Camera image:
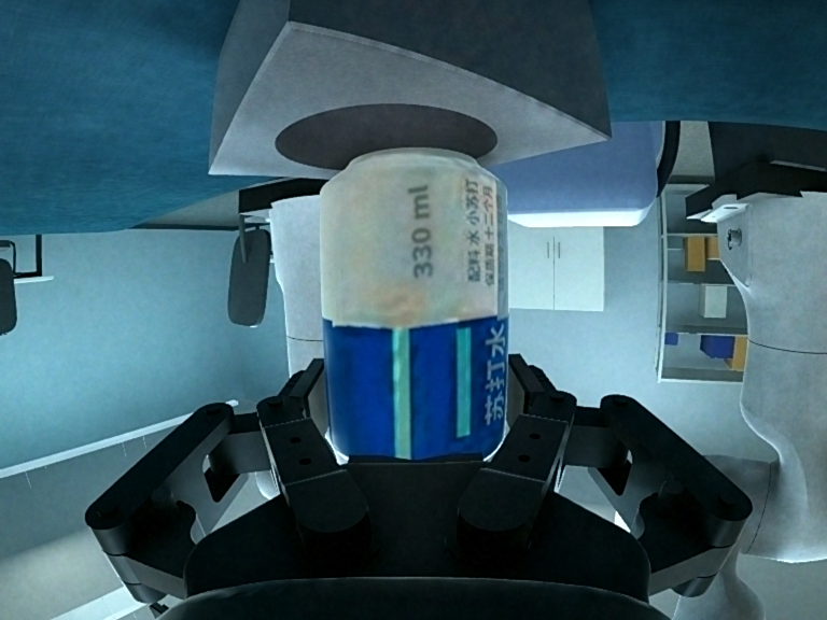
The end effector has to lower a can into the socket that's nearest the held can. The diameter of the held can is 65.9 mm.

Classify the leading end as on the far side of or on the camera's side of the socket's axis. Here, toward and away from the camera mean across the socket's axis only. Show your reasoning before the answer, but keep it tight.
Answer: Leading end at (412, 166), socket at (386, 146)
Gap along the axis ≈ 0.8 mm
Pushed straight in, it lands at (412, 164)
Its miss has a component of 18.2 px away from the camera
Scale that way ≈ 0.81 px/mm
Offset = 18.2 / 0.81 = 22.5 mm
=> Far side
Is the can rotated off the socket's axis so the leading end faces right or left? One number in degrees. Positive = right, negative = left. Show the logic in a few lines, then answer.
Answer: Leading end at (412, 166)
50 mm back along its center line: (415, 305)
If it were straight, that would be at (415, 305)
The difference has a component of 0.4 px left
At about 2.81 px/mm, that's 0.4 / 2.81 = 0.1 mm
Its tail end leans asin(0.1 / 50) = 0° that way
=> 0
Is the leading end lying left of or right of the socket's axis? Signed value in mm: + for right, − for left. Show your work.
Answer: Leading end at (412, 166), socket at (386, 146)
Gap along the axis ≈ 0.8 mm
Pushed straight in, it lands at (412, 164)
Its miss has a component of 26.0 px right
Scale that way ≈ 3.02 px/mm
Offset = 26.0 / 3.02 = 8.6 mm
=> +8.6
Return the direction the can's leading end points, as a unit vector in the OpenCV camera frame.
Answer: [-0.02, -0.99, -0.10]
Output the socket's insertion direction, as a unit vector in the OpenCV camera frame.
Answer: [-0.02, -0.99, -0.11]
